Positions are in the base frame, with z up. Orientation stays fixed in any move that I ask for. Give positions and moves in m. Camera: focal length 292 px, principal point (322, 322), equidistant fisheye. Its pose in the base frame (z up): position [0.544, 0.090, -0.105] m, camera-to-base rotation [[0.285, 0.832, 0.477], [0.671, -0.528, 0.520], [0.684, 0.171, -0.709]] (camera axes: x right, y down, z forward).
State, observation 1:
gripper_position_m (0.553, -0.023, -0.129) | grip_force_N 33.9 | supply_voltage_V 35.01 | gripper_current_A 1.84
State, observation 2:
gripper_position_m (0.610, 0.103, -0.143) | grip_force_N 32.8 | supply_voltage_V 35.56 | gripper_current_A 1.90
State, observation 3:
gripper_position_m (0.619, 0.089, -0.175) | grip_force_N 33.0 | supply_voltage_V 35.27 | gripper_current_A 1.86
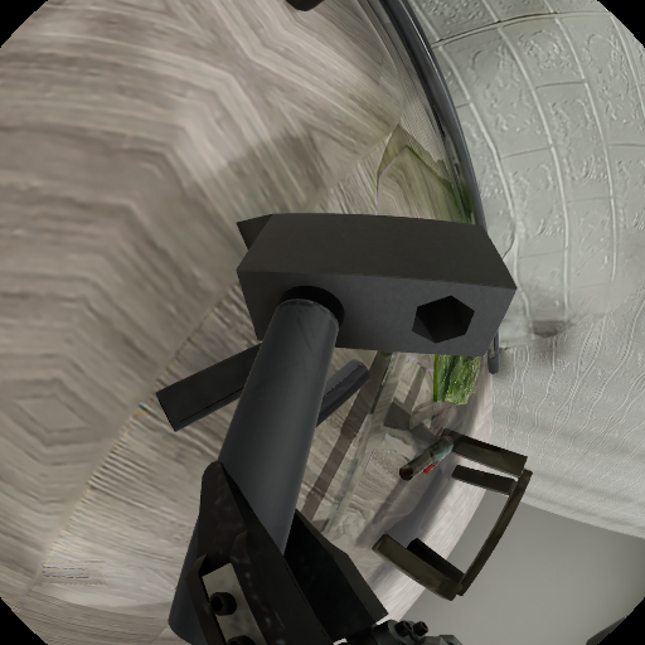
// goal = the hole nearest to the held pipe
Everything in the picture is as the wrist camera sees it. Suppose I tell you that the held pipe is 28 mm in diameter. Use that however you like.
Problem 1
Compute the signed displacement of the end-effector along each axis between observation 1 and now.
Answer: (0.066, 0.112, -0.046)
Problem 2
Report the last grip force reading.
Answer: 33.0 N
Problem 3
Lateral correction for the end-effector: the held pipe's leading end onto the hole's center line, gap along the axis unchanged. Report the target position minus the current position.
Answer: (-0.001, 0.001, 0.001)
